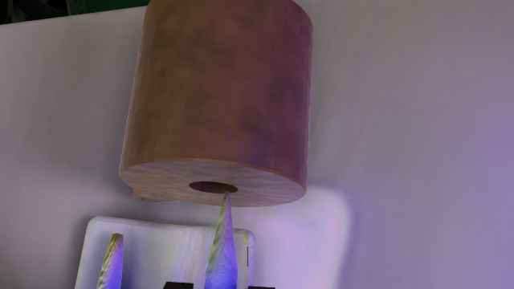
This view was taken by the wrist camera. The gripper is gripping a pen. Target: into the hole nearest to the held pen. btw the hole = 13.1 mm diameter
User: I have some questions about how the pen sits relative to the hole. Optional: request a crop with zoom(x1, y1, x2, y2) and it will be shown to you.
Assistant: zoom(140, 139, 290, 289)
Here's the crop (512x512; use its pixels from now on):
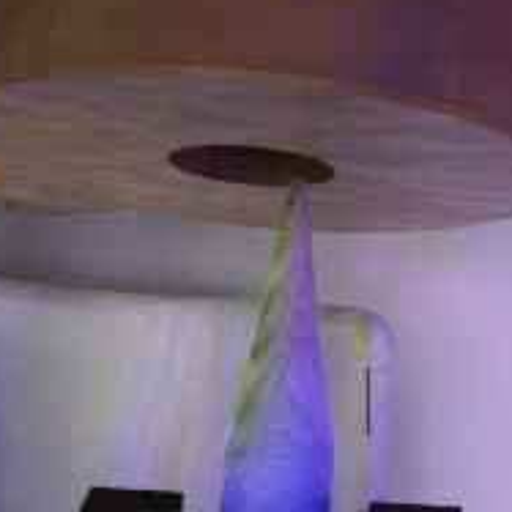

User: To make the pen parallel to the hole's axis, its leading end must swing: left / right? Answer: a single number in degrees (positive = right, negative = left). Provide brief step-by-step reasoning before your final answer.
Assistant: Leading end at (298, 179)
20 mm back along its center line: (280, 443)
If it were straight, that would be at (274, 444)
The difference has a component of 5.8 px right
At about 13.63 px/mm, that's 5.8 / 13.63 = 0.4 mm
Its rear end leans asin(0.4 / 20) = 1° that way, so its leading end points left
Answer: +1

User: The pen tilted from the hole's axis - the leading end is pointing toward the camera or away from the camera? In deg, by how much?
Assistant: Away, 3°

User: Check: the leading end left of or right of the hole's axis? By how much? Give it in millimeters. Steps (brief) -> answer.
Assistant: Leading end at (298, 179), hole at (251, 166)
Gap along the axis ≈ 0.9 mm
Pushed straight in, it lands at (299, 168)
Its miss has a component of 48.3 px right
Scale that way ≈ 12.89 px/mm
Offset = 48.3 / 12.89 = 3.7 mm
Answer: Right, 3.7 mm

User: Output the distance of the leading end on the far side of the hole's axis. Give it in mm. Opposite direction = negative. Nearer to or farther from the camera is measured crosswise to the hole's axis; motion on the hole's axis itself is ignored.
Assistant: -1.1

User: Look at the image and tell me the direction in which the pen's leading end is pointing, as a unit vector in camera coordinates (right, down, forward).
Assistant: [0.05, -0.93, 0.37]
